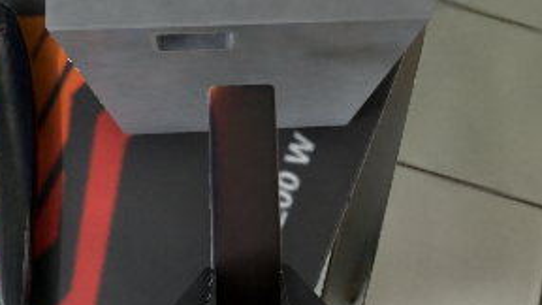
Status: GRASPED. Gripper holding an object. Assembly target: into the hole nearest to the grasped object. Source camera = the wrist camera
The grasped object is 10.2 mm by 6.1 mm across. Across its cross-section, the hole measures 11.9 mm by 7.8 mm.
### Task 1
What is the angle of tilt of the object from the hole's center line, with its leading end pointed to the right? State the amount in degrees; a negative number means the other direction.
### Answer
+1
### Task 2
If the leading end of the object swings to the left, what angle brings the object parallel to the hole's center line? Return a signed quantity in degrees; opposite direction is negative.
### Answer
+1
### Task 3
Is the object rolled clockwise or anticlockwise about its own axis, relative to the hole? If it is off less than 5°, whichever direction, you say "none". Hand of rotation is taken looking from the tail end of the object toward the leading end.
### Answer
none
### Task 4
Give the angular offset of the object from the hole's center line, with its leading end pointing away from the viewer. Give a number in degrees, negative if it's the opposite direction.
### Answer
0
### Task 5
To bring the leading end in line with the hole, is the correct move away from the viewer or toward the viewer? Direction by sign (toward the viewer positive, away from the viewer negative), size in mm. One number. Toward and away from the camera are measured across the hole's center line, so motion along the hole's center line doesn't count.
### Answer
-0.7
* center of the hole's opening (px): (194, 42)
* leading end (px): (241, 88)
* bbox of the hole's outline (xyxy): [154, 32, 232, 51]
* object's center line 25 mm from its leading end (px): (246, 252)
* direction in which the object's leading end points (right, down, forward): [-0.04, -0.97, 0.24]
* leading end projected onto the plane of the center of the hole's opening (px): (239, 39)
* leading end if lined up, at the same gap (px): (196, 91)
